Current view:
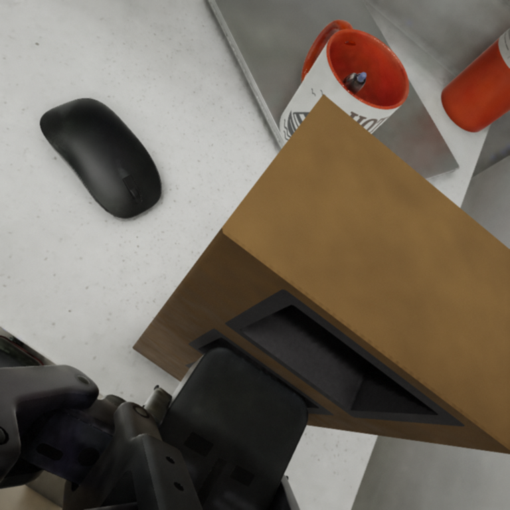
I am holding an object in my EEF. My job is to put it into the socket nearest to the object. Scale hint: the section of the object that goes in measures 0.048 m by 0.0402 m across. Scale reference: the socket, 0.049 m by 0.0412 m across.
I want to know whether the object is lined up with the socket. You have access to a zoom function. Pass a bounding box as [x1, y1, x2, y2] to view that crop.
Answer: [170, 260, 380, 470]
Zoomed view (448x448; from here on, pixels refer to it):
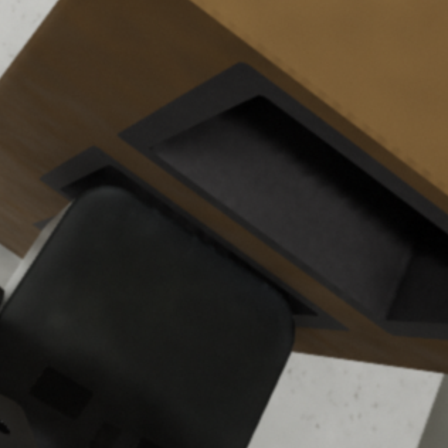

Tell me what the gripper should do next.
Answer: Roll the object 5° clockwise, as seen from its rear end. Then guide it straight in.

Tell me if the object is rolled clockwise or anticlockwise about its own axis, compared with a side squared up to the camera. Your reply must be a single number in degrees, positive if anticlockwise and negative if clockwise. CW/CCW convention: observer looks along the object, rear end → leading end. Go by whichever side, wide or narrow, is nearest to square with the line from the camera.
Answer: -11

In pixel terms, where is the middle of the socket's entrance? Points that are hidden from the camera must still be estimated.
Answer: (177, 246)

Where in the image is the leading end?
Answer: (176, 249)

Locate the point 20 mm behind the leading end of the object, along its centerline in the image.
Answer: (124, 341)

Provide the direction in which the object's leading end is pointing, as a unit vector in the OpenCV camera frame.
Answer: [0.50, -0.73, 0.47]

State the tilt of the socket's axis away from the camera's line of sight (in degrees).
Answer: 77

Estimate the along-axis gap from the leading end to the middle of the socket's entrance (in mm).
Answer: 1

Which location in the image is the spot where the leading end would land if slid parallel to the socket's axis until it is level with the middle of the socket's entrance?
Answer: (178, 246)
